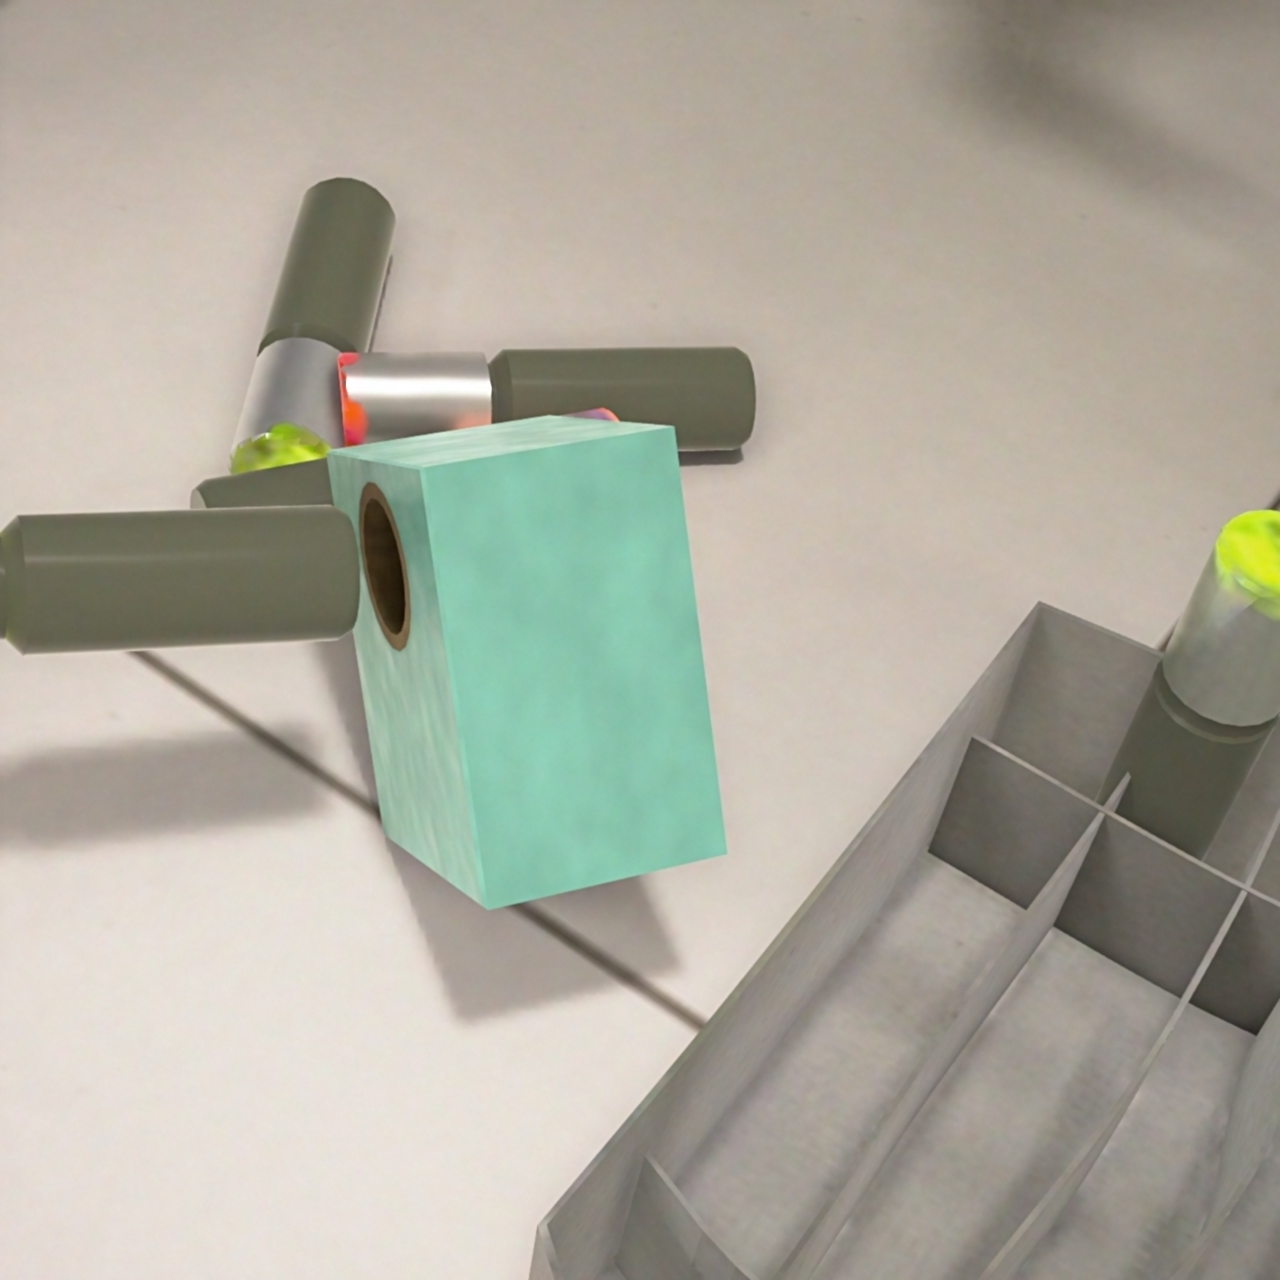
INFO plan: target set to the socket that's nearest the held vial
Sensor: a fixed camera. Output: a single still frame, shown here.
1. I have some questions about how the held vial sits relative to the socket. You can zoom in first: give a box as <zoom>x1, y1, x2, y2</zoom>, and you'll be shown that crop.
<zoom>0, 290, 690, 980</zoom>
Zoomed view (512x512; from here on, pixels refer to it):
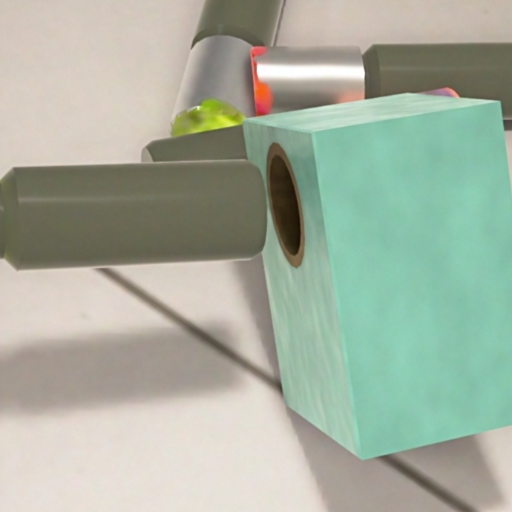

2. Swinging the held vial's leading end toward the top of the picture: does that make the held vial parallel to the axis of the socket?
yes

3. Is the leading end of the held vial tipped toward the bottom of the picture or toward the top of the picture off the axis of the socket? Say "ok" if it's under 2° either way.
down
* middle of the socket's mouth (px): x=284, y=205
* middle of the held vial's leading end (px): x=257, y=209
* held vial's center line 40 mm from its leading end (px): x=51, y=217
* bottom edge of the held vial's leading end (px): x=259, y=257
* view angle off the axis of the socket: 76°
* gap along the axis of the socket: 5.8 mm
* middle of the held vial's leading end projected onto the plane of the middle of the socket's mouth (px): x=284, y=204
